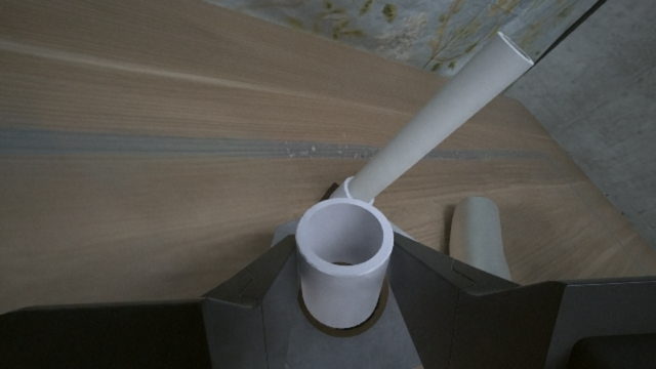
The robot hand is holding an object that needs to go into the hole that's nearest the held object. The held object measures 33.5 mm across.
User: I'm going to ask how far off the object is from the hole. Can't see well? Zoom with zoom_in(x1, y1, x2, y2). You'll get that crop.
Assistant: zoom_in(220, 149, 440, 369)
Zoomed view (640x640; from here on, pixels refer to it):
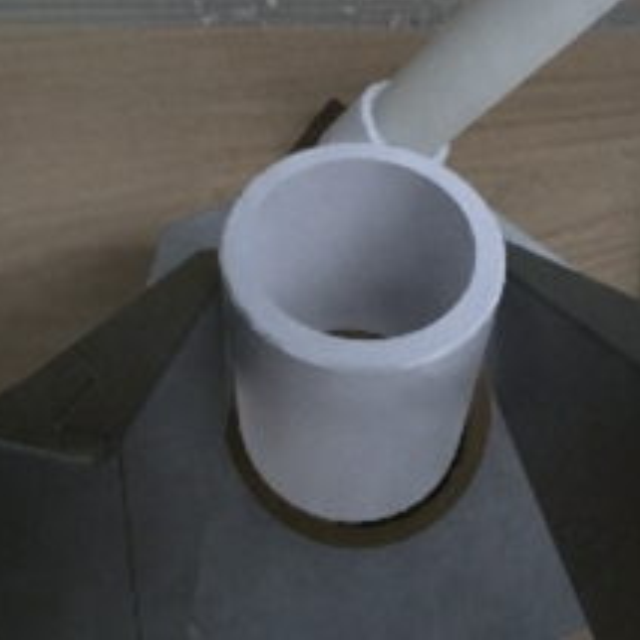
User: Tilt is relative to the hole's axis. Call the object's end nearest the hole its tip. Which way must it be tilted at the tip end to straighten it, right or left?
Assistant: right
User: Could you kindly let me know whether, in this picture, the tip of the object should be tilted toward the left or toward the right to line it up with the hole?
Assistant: The tip should be tilted toward the right.
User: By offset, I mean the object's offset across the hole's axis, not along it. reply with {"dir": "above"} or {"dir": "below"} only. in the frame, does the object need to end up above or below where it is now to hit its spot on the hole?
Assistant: {"dir": "above"}
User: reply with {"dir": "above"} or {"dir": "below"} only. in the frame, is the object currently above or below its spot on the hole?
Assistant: {"dir": "below"}
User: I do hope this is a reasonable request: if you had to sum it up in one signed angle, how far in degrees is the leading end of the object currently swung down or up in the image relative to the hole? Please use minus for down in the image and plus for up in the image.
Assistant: -20°
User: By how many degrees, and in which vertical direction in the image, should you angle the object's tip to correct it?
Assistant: 20° up
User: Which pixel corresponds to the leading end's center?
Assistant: [349, 406]
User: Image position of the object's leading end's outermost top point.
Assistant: [346, 311]
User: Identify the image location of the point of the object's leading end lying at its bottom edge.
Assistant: [354, 523]
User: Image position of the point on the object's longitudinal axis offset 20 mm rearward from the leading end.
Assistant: [354, 335]
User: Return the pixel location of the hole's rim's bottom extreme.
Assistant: [357, 528]
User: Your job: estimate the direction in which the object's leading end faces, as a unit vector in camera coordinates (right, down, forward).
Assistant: [0.00, 0.74, 0.67]
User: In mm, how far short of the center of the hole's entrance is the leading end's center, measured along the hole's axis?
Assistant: Can't tell exactly when looking along the axis: roughly 2 to 16 mm. A look from the side would settle it.
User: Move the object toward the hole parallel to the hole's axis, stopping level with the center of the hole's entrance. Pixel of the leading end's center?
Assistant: [353, 412]
